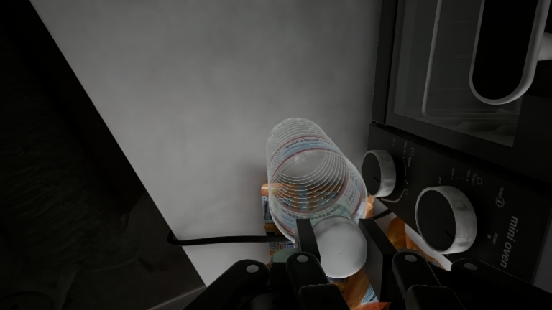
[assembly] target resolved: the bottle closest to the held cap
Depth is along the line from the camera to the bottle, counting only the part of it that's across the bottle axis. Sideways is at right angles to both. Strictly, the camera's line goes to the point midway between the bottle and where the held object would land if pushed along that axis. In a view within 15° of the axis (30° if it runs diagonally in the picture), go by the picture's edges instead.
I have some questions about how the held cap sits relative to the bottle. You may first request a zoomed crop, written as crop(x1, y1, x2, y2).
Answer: crop(280, 180, 400, 300)
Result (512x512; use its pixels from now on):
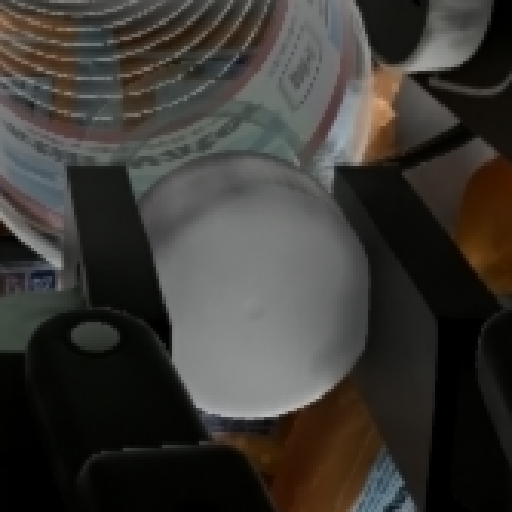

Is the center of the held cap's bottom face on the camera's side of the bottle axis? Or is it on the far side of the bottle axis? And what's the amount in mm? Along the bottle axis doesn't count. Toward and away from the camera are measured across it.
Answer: camera's side, 0.1 mm

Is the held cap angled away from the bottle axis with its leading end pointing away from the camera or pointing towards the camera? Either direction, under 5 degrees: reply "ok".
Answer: away

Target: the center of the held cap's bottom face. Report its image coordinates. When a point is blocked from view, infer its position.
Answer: [234, 263]

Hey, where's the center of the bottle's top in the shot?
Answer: [211, 206]

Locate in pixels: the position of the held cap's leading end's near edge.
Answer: [191, 159]

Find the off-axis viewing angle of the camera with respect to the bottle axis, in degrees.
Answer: 31.5 degrees

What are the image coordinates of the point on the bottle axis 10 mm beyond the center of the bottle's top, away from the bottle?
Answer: [229, 249]

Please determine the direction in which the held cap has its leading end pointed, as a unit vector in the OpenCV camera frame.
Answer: [-0.02, -0.18, 0.98]

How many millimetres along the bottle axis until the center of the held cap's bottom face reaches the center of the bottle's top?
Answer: 13.1 mm

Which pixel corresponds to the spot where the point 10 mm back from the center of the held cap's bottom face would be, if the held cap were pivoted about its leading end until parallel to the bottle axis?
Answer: [254, 313]

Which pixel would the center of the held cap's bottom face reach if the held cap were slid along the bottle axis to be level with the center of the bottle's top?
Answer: [210, 206]

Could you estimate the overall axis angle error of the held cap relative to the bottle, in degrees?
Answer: 6.4 degrees
